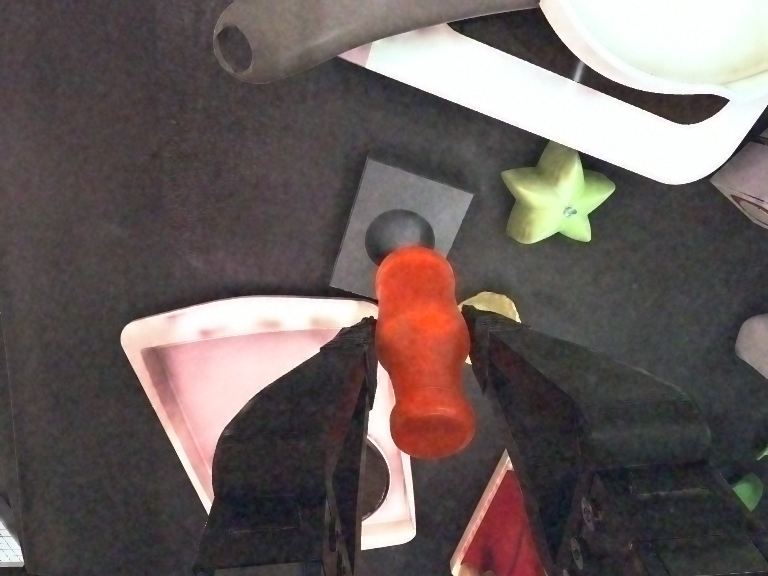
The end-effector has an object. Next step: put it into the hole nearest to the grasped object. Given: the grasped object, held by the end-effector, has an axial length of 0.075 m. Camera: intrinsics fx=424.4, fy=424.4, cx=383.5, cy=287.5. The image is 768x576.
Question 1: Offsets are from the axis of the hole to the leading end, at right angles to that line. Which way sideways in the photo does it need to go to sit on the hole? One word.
left
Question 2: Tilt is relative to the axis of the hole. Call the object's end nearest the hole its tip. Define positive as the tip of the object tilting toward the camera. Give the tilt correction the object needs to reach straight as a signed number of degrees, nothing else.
-3.8
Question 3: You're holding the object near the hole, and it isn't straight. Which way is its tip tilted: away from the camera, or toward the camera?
toward
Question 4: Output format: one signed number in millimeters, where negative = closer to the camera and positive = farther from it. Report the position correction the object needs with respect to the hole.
-3.2
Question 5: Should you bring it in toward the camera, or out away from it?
In toward the camera
